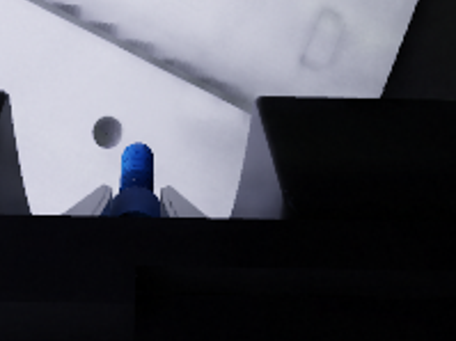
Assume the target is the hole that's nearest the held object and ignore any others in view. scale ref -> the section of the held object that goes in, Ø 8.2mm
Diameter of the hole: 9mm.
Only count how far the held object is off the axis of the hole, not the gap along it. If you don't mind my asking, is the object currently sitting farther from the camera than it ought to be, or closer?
closer

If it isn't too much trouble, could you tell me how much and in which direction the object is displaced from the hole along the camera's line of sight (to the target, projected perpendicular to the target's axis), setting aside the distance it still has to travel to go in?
4 mm toward the camera

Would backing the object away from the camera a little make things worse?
No

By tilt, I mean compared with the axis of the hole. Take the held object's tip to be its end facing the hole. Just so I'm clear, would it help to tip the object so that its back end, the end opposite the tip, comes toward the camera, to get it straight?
Yes

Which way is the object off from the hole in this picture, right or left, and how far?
Right, 9 mm

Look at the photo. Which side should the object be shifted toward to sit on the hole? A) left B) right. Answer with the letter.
A

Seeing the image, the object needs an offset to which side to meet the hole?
The left
